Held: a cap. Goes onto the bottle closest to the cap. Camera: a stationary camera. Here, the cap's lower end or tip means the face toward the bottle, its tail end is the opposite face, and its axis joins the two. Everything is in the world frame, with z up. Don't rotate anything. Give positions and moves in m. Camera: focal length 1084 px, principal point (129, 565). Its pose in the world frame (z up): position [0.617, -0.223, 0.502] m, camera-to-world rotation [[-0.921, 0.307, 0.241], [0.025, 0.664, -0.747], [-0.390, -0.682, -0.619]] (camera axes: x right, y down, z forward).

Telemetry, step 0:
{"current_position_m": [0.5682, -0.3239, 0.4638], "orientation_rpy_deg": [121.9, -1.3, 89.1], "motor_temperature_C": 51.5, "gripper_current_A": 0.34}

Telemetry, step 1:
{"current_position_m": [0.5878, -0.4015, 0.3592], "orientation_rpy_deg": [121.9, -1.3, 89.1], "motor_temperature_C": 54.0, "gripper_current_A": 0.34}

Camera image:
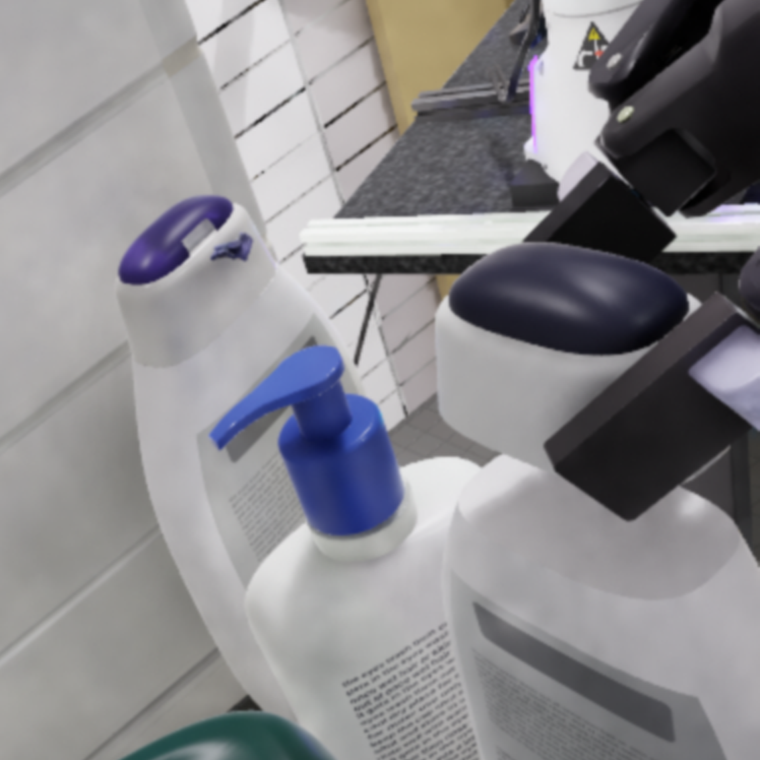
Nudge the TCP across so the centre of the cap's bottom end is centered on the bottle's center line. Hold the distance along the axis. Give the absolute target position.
[0.5892, -0.4000, 0.3592]
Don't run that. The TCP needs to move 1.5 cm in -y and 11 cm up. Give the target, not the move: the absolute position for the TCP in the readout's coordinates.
[0.5878, -0.4165, 0.4692]
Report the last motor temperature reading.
54.0 C
